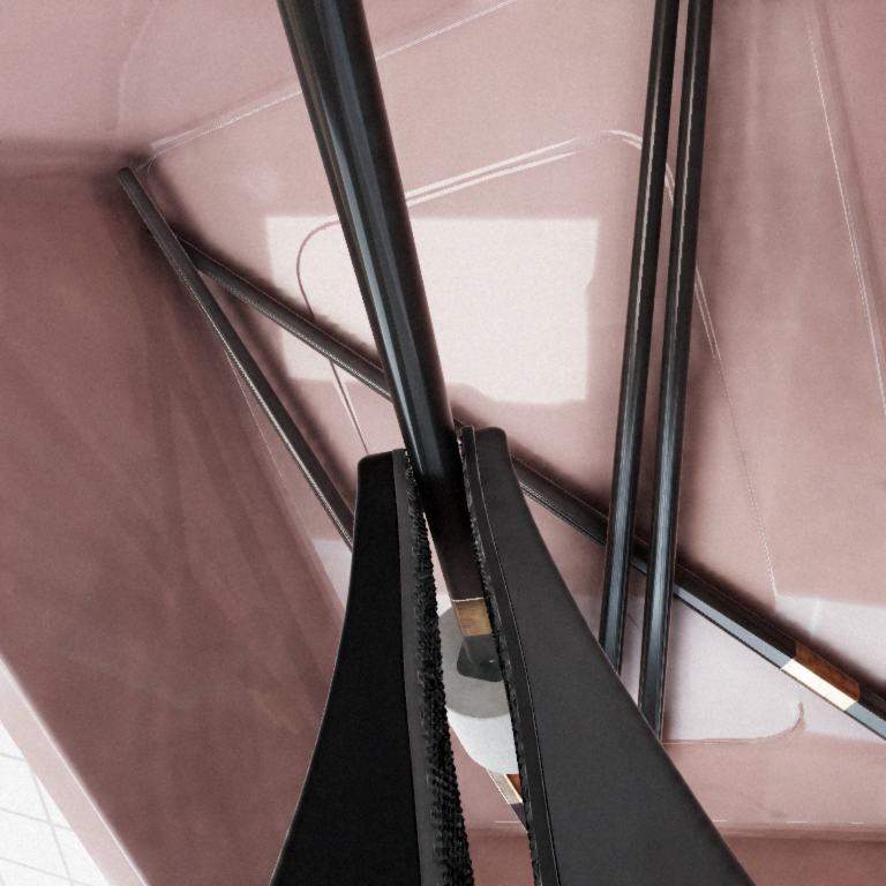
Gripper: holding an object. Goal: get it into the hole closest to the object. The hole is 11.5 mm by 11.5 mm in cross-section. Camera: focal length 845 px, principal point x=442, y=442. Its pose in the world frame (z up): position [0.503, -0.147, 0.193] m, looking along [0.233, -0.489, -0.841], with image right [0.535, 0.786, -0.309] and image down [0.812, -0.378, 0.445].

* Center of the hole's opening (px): x=485, y=654
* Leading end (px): x=483, y=646
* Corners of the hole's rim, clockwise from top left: x=466, y=625, x=515, y=634, x=504, y=684, x=453, y=674
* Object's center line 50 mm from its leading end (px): x=459, y=552
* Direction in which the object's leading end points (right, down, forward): [0.12, 0.52, 0.85]
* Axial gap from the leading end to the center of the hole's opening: 3.4 mm
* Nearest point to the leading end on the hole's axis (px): x=482, y=648
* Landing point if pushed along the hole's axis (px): x=485, y=652
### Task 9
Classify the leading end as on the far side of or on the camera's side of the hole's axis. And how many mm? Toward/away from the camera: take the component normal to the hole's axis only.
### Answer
Far side, 0.4 mm
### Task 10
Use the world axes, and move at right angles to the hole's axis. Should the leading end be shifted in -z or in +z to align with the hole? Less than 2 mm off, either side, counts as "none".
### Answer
none
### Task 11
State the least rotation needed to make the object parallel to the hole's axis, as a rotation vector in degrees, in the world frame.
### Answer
[1, -3, 4]
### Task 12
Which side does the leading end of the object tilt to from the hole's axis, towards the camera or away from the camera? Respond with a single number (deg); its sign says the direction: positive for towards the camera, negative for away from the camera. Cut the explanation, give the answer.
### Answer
-4
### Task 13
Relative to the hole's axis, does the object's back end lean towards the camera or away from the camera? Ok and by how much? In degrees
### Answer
Towards, 4°
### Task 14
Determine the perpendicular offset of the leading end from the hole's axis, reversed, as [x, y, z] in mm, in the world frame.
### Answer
[0.2, -0.1, 0.4]
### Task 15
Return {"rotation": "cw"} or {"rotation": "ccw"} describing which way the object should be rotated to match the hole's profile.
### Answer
{"rotation": "cw"}
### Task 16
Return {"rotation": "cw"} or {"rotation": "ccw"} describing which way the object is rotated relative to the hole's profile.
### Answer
{"rotation": "ccw"}
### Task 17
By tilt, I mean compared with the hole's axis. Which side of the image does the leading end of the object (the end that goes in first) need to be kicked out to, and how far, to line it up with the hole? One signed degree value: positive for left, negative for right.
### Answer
-2°
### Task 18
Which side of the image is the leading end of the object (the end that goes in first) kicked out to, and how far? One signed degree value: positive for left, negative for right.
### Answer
2°
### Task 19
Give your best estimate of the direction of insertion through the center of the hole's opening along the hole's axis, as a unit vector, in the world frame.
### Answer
[0.74, -0.46, -0.48]
